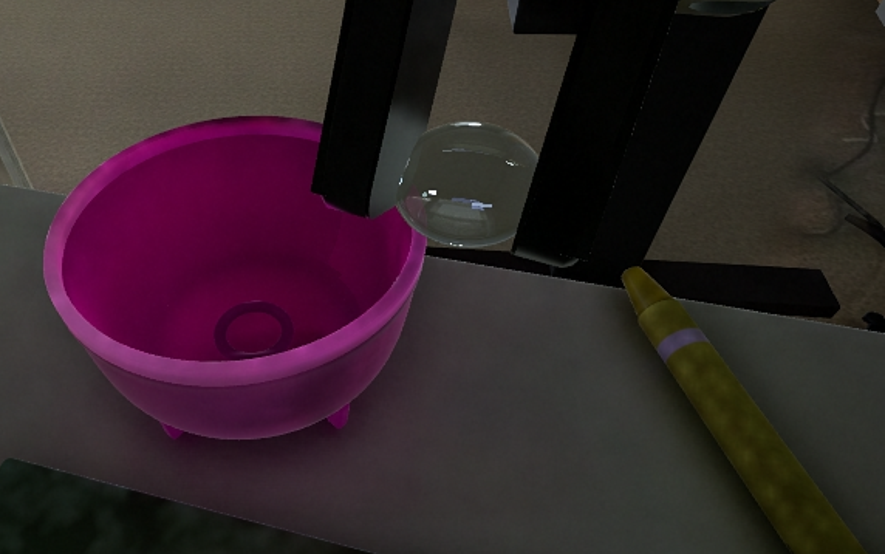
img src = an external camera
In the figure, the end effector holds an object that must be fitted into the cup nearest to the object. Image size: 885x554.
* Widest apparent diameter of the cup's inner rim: 360 px
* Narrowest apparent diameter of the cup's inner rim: 233 px
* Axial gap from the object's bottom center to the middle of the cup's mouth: 8.3 mm
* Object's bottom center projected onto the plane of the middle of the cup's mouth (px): (457, 243)
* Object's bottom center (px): (465, 197)
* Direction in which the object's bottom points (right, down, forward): [0.13, 0.53, 0.84]
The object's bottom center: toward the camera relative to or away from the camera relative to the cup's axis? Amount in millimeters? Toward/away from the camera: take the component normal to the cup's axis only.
Toward, 6.7 mm
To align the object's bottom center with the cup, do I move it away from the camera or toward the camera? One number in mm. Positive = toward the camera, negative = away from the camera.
-6.7
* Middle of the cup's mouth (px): (234, 218)
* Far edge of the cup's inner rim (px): (249, 119)
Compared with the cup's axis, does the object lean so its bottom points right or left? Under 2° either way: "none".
Right
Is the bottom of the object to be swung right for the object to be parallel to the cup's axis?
No
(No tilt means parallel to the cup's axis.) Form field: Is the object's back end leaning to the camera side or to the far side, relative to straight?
The back end leans 11° to the camera side.
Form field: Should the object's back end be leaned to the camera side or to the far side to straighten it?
The back end should be leaned 11° to the far side.
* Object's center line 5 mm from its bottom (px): (468, 172)
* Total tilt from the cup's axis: 11°
